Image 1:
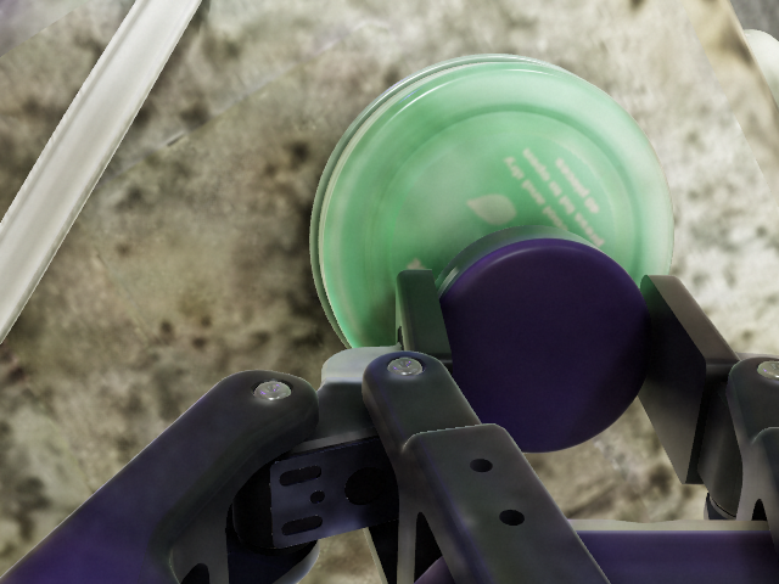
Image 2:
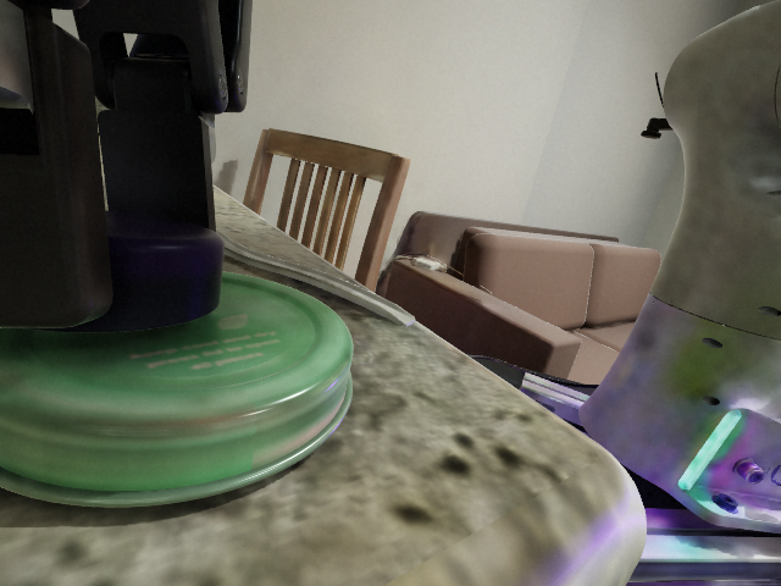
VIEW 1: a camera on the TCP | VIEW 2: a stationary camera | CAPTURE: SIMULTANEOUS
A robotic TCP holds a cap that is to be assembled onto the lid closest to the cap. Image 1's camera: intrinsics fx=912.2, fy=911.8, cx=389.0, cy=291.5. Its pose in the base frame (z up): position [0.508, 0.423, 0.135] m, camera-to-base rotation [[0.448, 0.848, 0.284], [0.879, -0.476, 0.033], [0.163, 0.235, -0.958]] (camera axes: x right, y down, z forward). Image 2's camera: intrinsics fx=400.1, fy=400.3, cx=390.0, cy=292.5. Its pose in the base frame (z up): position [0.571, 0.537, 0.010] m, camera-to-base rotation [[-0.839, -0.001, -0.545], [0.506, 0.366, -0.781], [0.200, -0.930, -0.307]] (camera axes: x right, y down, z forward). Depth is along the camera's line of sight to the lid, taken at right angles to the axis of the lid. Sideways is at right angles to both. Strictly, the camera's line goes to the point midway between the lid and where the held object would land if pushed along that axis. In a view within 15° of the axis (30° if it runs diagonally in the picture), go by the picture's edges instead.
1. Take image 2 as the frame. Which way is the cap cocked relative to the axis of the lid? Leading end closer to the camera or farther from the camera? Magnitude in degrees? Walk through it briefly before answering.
If it were straight, the cap would be seen about 68° from end-on
It's seen about 74° from end-on
Its back end leans 74 - 68 = 6° farther from the camera, so its leading end points closer to the camera
So: closer, 6°
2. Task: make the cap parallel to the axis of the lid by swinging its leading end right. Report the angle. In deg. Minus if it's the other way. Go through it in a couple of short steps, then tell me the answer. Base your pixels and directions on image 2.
Leading end at [108, 298]
10 mm back along its center line: [109, 247]
If it were straight, that would be at [107, 248]
The difference has a component of 1.4 px right
At about 6.47 px/mm, that's 1.4 / 6.47 = 0.2 mm
Its back end leans asin(0.2 / 10) = 1° that way, so its leading end points left
So: 1
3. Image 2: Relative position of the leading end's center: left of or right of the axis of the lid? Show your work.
Leading end at [108, 298], lid at [191, 318]
Gap along the axis ≈ 3.3 mm
Pushed straight on, it lands at [108, 313]
Its miss has a component of 82.8 px left
Scale that way ≈ 5.71 px/mm
Offset = 82.8 / 5.71 = 14.5 mm
So: left
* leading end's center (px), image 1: [526, 327]
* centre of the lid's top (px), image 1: [506, 250]
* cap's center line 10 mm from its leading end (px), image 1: [537, 343]
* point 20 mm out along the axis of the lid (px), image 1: [540, 273]
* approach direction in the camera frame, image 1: [-0.16, -0.23, 0.96]
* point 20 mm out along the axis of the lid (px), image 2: [196, 224]
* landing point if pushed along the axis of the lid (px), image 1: [521, 322]
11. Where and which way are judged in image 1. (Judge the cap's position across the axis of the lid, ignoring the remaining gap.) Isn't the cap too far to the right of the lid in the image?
Yes
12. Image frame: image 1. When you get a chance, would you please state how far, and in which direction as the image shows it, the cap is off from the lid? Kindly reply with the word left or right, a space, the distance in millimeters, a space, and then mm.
right 3.4 mm
